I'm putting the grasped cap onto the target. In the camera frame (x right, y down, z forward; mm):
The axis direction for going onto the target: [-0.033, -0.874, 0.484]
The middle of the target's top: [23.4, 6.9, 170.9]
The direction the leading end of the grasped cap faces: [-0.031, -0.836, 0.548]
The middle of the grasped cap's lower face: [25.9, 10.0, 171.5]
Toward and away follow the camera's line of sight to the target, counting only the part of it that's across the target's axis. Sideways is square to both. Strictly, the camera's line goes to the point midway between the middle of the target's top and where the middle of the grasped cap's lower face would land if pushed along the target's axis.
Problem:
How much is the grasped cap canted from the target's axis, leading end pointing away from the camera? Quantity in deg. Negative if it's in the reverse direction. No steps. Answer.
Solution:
+4
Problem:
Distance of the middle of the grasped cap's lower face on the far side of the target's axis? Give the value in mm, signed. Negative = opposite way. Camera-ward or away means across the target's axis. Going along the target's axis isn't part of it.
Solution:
+2.4
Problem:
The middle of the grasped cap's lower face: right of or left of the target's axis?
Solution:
right
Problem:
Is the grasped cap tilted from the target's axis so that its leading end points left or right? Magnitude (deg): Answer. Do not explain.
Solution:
1° left
